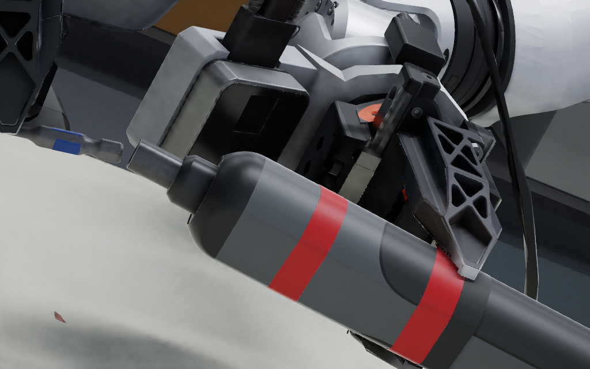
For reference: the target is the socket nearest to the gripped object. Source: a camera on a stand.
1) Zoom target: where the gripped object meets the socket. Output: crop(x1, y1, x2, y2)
crop(40, 80, 160, 200)
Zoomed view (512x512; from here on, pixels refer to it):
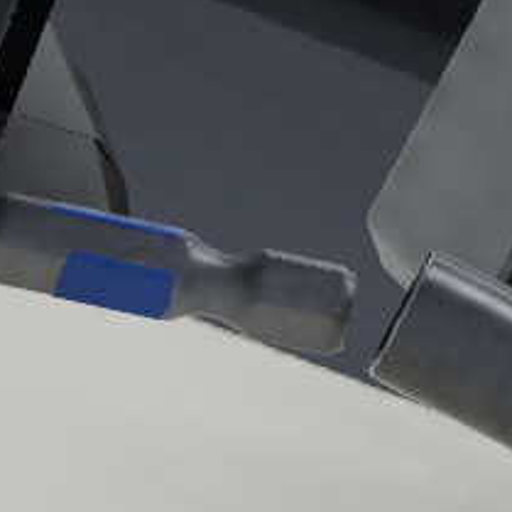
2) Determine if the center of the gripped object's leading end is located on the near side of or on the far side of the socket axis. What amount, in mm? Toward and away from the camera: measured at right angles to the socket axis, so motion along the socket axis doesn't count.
Can't tell exactly from this view: somewhere between 2.0 mm to the far side and 25.0 mm to the far side. A closer look or another angle would help.
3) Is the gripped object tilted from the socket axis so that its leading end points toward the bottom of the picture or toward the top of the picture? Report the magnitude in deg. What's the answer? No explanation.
up, 15.1°
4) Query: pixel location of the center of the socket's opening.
[400, 311]
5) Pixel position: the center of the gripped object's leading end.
[349, 314]
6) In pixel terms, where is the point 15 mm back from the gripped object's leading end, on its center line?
[145, 269]
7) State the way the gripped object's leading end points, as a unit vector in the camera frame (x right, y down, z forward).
[0.97, 0.21, 0.10]
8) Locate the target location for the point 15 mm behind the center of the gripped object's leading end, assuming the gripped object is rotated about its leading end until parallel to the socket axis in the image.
[164, 217]
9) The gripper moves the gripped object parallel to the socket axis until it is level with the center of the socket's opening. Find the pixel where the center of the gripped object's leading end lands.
[385, 332]
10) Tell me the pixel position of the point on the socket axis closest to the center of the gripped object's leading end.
[364, 292]
